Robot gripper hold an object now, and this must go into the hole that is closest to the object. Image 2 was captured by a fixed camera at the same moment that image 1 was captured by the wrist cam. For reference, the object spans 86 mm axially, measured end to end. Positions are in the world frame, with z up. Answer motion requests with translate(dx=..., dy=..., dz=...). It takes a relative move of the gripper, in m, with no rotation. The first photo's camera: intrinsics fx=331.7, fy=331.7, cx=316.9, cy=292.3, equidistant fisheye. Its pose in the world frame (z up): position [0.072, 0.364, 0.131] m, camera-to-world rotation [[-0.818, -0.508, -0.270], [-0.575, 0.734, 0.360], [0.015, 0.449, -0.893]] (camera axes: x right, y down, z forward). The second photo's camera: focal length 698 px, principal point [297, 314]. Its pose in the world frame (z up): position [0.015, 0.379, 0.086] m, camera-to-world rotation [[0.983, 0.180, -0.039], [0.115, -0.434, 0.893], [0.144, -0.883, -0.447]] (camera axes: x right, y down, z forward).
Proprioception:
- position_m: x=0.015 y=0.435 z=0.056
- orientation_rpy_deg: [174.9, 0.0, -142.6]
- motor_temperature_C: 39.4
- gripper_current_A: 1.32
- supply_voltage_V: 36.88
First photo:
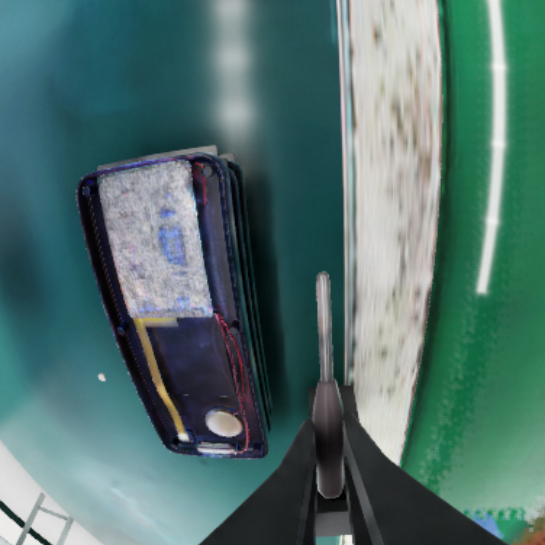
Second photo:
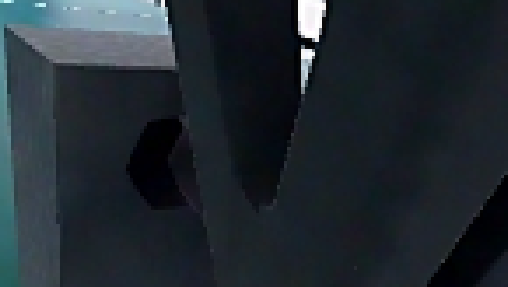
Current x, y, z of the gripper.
x=0.015 y=0.435 z=0.056

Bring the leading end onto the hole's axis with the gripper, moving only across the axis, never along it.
translate(dx=-0.002, dy=-0.002, dz=-0.002)

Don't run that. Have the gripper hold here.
translate(dx=0.000, dy=0.000, dz=0.000)

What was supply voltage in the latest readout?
36.88 V
